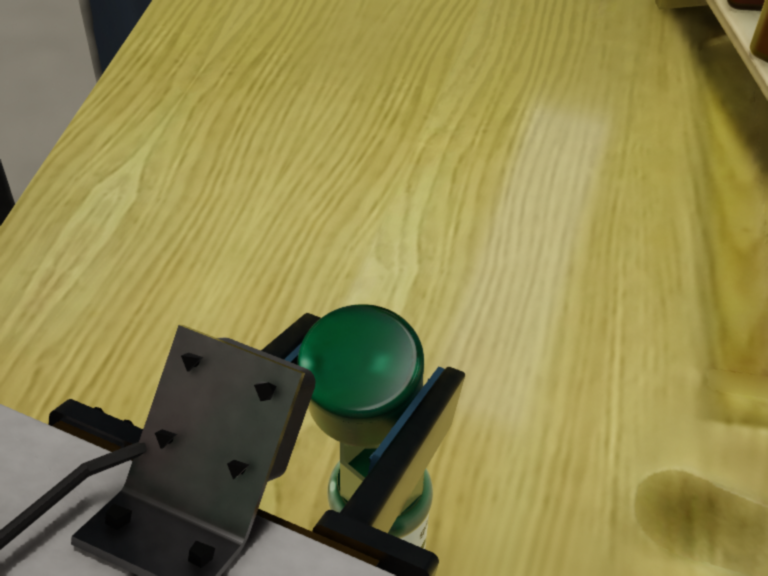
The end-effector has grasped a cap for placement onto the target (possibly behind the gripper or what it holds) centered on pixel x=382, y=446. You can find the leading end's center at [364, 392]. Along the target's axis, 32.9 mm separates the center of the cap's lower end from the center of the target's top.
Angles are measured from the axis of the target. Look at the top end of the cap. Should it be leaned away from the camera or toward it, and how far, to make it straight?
Away from the camera, 11.4 degrees
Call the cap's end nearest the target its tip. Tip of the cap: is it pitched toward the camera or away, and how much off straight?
Away, 11.4°
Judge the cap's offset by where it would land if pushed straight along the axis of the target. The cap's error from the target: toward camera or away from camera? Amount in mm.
Toward camera, 2.7 mm.
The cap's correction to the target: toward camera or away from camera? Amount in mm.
Away from camera, 2.7 mm.
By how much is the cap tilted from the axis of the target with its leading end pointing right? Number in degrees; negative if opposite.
+3.3
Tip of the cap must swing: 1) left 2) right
1
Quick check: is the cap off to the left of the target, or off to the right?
It's off to the left.
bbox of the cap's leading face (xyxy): [307, 340, 423, 447]
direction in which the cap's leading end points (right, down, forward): [0.04, 0.50, 0.87]
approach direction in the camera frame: [-0.02, 0.66, 0.75]
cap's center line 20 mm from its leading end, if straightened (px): [365, 350]
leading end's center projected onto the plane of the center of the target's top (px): [363, 453]
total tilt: 11.9 deg
